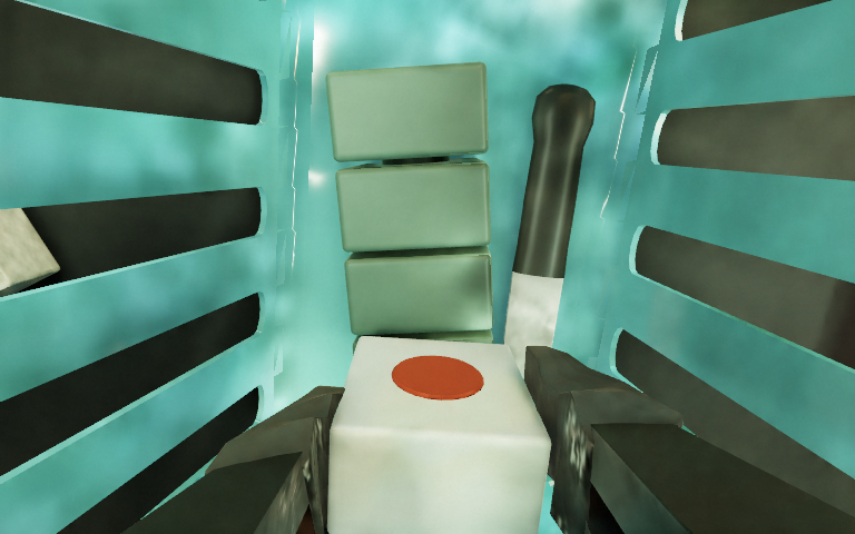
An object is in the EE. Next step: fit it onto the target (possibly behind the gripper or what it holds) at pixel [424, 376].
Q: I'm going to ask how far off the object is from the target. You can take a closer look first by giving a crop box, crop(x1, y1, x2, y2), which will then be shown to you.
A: crop(250, 244, 540, 534)
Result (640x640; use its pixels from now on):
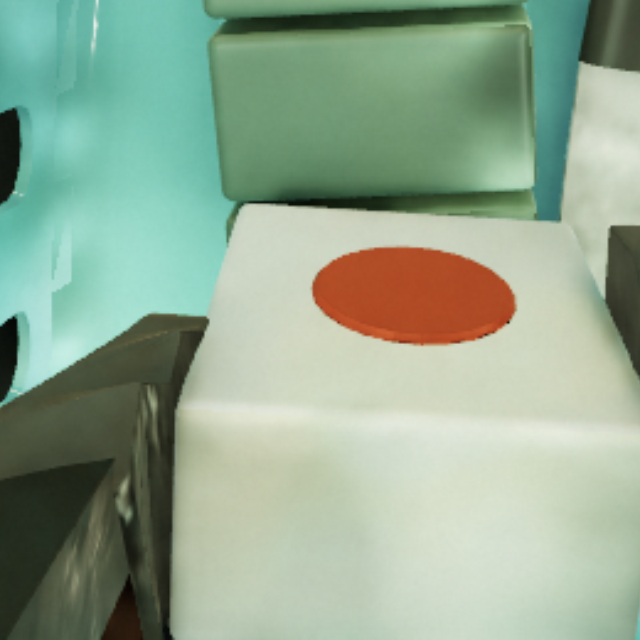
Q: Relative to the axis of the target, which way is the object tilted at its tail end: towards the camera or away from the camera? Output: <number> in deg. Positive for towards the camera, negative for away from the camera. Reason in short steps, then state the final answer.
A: Leading end at (399,297)
30 mm back along its center line: (408,467)
If it were straight, that would be at (389,468)
The difference has a component of 2.4 px towards the camera
At about 10.83 px/mm, that's 2.4 / 10.83 = 0.2 mm
Its tail end leans asin(0.2 / 30) = 0° that way
So: 0
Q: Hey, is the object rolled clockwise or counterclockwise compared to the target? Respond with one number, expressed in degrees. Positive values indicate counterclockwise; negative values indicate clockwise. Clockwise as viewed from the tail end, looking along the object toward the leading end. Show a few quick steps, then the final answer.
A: Across its leading end, its midline runs from (236,287) to (562,306)
Matched to the target, that would run from (236,307) to (562,287)
So it's rolled about 7° clockwise
So: -7
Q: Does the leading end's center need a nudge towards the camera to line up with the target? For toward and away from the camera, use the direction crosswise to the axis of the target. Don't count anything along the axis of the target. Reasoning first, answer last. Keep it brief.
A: Leading end at (399,297), target at (384,293)
Gap along the axis ≈ 6.7 mm
Pushed straight on, it lands at (401,270)
Its miss has a component of 25.0 px towards the camera
Scale that way ≈ 8.03 px/mm
Offset = 25.0 / 8.03 = 3.1 mm
So: No
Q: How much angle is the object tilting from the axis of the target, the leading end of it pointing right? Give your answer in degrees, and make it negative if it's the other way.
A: -3
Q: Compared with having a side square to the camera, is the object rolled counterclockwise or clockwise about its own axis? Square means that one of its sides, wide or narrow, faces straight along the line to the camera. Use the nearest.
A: Clockwise
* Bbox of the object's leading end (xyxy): [232, 199, 572, 390]
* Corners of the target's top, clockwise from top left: (221,219), (539,206), (543,366), (237,376)
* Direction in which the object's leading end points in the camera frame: [-0.02, -0.24, 0.97]
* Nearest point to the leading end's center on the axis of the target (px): (381,322)
